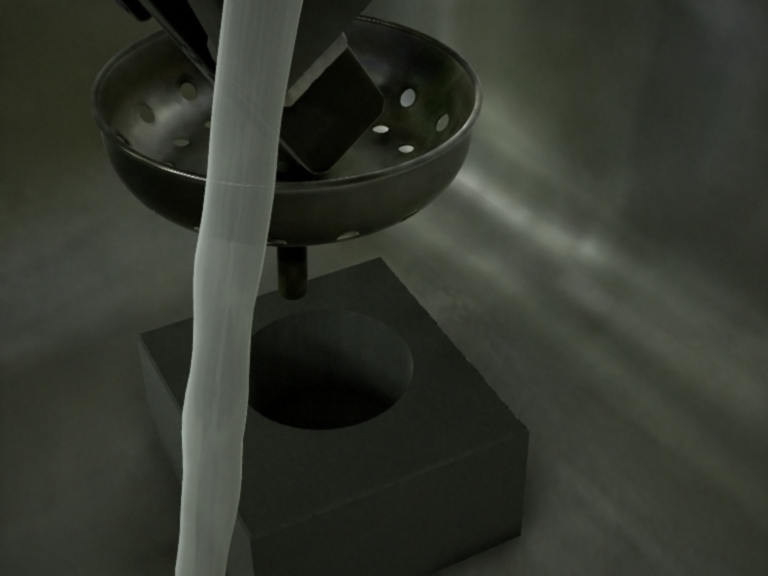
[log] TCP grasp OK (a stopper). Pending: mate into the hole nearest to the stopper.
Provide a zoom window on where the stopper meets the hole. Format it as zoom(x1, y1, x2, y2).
zoom(80, 80, 530, 530)
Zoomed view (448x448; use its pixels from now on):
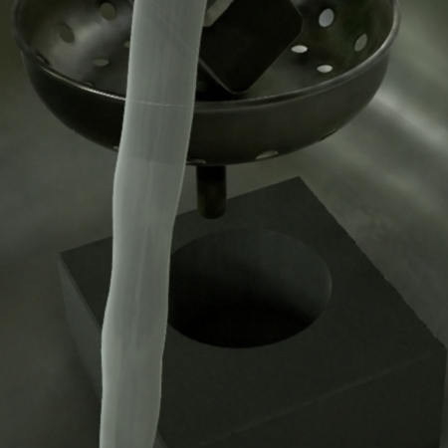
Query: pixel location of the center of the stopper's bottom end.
(212, 213)
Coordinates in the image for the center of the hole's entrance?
(242, 284)
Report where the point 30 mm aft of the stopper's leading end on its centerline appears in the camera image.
(209, 99)
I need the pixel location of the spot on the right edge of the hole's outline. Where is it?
(331, 278)
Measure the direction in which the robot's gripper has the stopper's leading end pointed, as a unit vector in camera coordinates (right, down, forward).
[-0.02, 0.81, 0.58]
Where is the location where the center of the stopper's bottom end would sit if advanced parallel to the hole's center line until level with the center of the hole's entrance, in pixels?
(216, 273)
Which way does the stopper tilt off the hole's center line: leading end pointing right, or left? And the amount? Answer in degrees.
left, 2°
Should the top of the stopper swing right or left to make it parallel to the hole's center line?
left
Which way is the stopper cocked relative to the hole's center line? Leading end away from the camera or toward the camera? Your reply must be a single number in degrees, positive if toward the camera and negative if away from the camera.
3
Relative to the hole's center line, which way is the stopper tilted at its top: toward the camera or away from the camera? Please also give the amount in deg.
away, 3°
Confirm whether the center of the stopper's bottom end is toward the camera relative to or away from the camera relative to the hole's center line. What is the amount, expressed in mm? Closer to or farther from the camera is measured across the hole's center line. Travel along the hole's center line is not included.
away, 4.8 mm
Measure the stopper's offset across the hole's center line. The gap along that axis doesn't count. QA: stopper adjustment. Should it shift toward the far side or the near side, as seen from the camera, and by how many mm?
Near side, 4.8 mm
